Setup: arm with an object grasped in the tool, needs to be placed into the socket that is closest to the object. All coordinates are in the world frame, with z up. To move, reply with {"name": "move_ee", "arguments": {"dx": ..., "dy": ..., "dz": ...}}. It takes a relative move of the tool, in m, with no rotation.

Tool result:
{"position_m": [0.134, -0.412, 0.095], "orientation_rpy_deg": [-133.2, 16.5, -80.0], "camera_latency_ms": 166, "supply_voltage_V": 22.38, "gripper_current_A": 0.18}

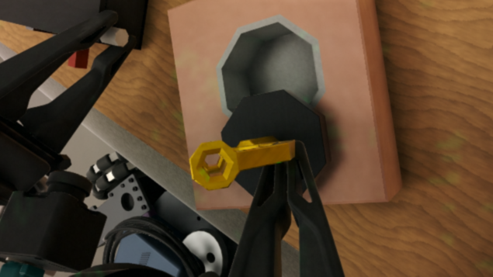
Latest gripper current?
0.18 A
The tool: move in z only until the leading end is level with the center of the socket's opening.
{"name": "move_ee", "arguments": {"dx": 0.000, "dy": 0.000, "dz": -0.002}}
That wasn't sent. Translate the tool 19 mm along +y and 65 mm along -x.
{"name": "move_ee", "arguments": {"dx": -0.065, "dy": 0.019, "dz": 0.000}}
